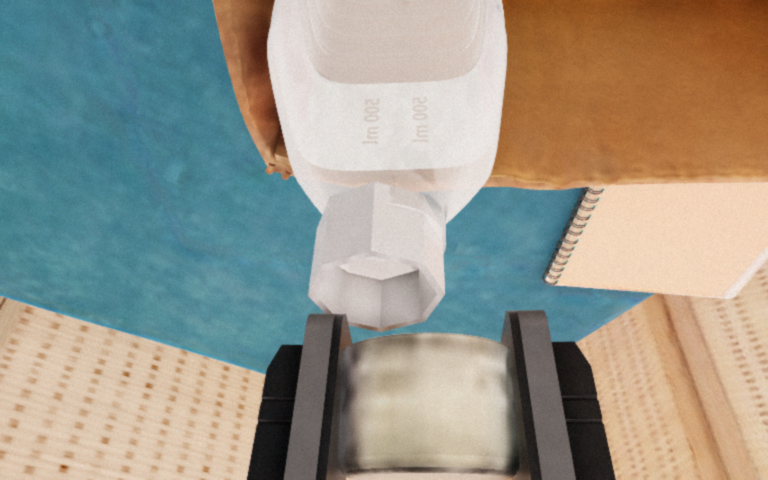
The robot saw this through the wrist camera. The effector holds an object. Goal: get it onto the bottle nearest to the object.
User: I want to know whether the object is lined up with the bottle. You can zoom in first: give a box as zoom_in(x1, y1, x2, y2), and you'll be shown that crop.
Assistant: zoom_in(230, 50, 660, 480)
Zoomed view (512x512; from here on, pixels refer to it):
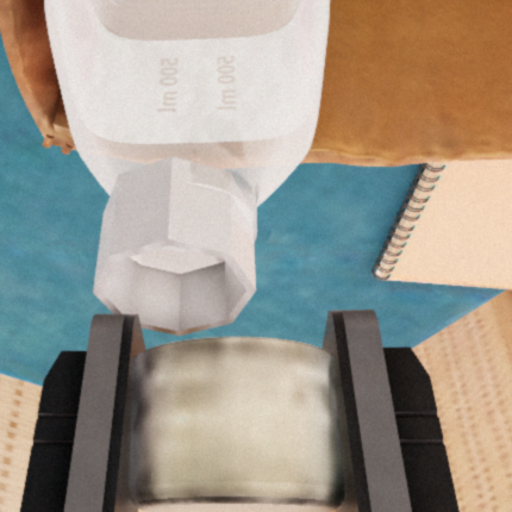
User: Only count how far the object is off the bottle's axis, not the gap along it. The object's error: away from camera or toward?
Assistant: Away from the camera.
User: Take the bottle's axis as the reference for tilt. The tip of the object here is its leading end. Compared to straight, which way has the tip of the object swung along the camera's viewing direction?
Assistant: Toward the camera
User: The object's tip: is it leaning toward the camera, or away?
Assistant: toward
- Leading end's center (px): [232, 365]
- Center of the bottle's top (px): [174, 291]
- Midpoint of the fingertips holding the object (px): [233, 373]
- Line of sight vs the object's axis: 76°
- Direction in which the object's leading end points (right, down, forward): [0.01, -0.90, 0.43]
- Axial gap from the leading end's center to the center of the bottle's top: 10.2 mm
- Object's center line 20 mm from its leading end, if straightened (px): [236, 491]
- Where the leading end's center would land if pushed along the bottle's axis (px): [231, 311]
